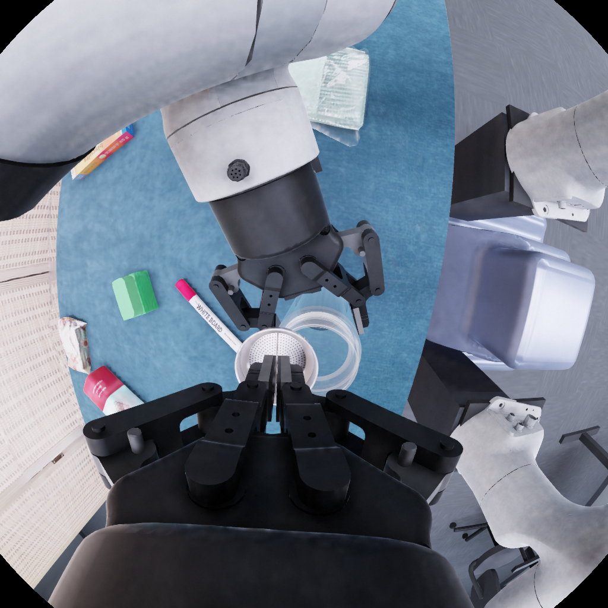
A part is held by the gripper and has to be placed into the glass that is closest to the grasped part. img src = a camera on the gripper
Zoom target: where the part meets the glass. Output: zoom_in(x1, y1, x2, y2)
zoom_in(120, 240, 380, 500)
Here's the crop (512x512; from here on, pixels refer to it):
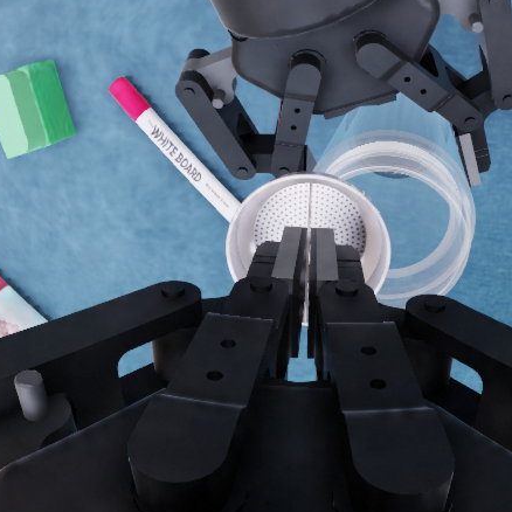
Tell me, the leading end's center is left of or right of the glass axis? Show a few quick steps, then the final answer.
Leading end at (309, 237), glass at (383, 245)
Gap along the axis ≈ 12.9 mm
Pushed straight in, it lands at (316, 222)
Its miss has a component of 71.1 px left
Scale that way ≈ 2.83 px/mm
Offset = 71.1 / 2.83 = 25.1 mm
=> Left
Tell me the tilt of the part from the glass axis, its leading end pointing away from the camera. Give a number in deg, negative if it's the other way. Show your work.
Leading end at (309, 237)
30 mm back along its center line: (305, 275)
If it were straight, that would be at (290, 282)
The difference has a component of 9.5 px toward the camera
At about 3.01 px/mm, that's 9.5 / 3.01 = 3.2 mm
Its back end leans asin(3.2 / 30) = 6° that way, so its leading end points away from the camera
=> 6
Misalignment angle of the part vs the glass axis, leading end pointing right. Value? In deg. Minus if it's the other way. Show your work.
Leading end at (309, 237)
30 mm back along its center line: (305, 275)
If it were straight, that would be at (290, 282)
The difference has a component of 13.1 px right
At about 3.58 px/mm, that's 13.1 / 3.58 = 3.7 mm
Its back end leans asin(3.7 / 30) = 7° that way, so its leading end points left
=> -7
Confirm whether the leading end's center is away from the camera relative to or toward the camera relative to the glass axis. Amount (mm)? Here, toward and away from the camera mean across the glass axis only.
Toward, 1.9 mm
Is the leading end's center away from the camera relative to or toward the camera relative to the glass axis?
Toward
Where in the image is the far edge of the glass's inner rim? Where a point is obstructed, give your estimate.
(364, 308)
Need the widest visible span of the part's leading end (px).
126 px
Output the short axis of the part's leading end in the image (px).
117 px
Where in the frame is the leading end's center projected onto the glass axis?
(381, 262)
